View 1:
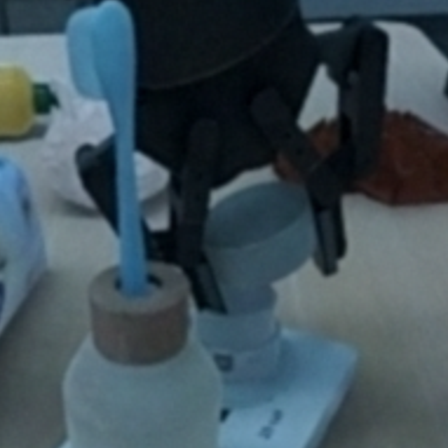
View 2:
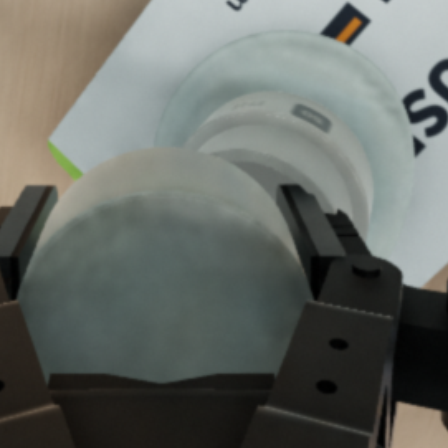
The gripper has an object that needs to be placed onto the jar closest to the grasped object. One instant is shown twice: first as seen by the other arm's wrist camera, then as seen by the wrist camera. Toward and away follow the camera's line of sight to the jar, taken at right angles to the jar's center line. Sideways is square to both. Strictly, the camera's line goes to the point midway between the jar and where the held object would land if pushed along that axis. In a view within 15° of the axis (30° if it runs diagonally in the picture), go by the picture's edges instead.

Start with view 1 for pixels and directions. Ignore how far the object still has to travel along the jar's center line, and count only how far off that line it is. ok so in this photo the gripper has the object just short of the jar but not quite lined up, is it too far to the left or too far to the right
too far to the right

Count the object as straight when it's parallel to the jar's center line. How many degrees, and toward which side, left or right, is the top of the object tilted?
18 degrees, left

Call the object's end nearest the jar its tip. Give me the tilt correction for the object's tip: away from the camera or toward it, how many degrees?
Toward the camera, 7°

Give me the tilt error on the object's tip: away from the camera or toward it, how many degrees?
Away from the camera, 7°

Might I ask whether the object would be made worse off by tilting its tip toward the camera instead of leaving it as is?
No
